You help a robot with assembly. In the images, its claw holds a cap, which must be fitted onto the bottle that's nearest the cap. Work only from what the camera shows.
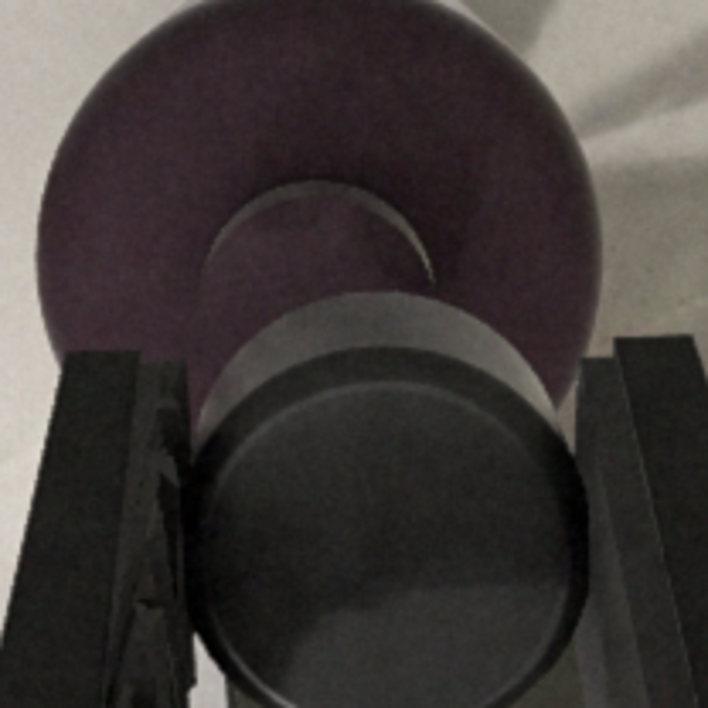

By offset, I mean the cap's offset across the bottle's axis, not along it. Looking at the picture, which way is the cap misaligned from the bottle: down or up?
Down

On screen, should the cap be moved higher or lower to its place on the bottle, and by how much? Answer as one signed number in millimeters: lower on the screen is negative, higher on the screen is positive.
+7.4 mm

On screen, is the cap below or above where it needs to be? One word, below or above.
below

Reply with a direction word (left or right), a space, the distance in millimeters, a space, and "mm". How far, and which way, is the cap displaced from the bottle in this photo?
right 5.9 mm

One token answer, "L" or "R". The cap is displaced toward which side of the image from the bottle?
R
